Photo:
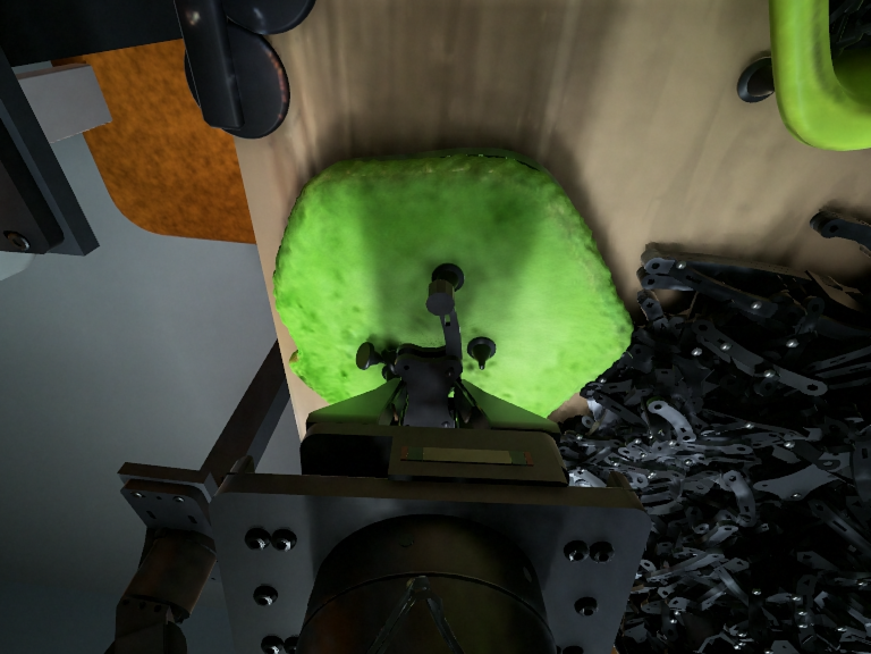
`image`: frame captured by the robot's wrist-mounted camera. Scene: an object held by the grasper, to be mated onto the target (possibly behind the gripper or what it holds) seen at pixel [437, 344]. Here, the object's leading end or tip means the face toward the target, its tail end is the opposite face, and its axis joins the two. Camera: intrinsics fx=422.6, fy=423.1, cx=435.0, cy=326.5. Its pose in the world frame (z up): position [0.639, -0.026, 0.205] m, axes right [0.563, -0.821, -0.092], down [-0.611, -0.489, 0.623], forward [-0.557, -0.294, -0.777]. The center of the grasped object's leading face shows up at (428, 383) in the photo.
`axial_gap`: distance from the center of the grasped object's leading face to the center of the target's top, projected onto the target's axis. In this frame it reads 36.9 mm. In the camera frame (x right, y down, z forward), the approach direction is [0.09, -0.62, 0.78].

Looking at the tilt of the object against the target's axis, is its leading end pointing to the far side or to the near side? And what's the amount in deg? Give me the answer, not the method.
far side, 1°
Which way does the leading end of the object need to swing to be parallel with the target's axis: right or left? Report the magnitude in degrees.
right, 4°
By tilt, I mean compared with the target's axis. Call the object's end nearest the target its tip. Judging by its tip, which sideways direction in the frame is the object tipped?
Left
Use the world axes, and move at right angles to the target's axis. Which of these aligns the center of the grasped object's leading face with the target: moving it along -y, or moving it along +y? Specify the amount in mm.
-y, 5 mm
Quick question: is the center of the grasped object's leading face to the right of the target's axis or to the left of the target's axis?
left
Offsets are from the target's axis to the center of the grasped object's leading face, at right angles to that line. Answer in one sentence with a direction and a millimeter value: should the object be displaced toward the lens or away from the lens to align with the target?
It should be displaced 8 mm away from the lens.
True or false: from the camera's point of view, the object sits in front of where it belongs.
True
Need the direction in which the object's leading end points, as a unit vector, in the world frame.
[-0.05, 0.06, -1.00]
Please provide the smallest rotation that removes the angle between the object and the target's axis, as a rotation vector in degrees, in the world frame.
[-3, -3, 0]
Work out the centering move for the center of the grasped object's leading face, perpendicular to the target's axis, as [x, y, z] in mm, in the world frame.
[-6.1, -5.0, 0.0]
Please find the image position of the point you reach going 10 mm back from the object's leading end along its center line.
(427, 399)
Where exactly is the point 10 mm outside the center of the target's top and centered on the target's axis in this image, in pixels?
(435, 357)
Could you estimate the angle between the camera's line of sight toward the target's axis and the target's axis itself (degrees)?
41°
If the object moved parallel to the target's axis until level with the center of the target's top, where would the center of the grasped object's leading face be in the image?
(435, 333)
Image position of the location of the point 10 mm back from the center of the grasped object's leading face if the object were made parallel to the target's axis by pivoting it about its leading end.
(426, 400)
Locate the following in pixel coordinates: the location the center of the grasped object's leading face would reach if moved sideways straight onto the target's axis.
(430, 395)
